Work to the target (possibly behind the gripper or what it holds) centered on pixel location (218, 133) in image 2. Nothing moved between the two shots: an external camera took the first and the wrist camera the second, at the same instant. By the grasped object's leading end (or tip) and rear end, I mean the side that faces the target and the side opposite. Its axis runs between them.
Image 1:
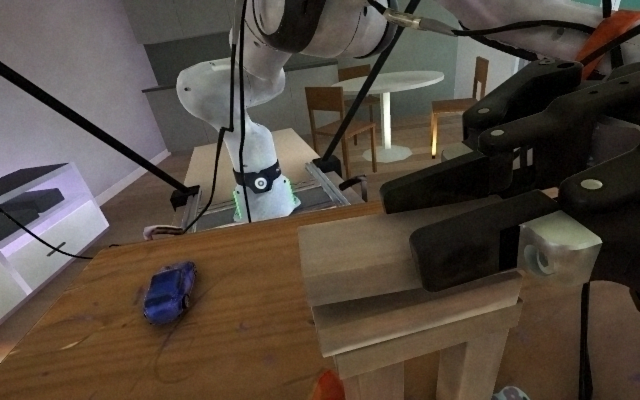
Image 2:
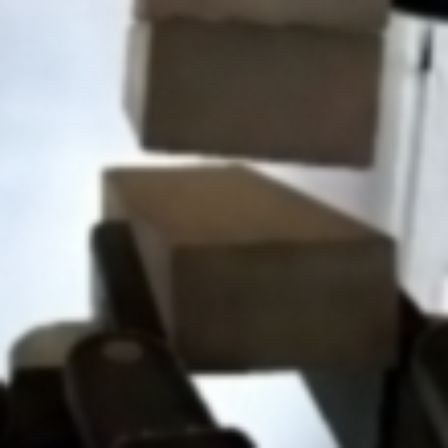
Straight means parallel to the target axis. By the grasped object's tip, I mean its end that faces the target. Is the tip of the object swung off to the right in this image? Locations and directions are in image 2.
No.
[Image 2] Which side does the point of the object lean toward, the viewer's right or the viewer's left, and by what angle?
The viewer's left, 6.0°
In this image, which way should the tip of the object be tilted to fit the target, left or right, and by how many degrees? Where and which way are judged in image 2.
Right, 6.0 degrees
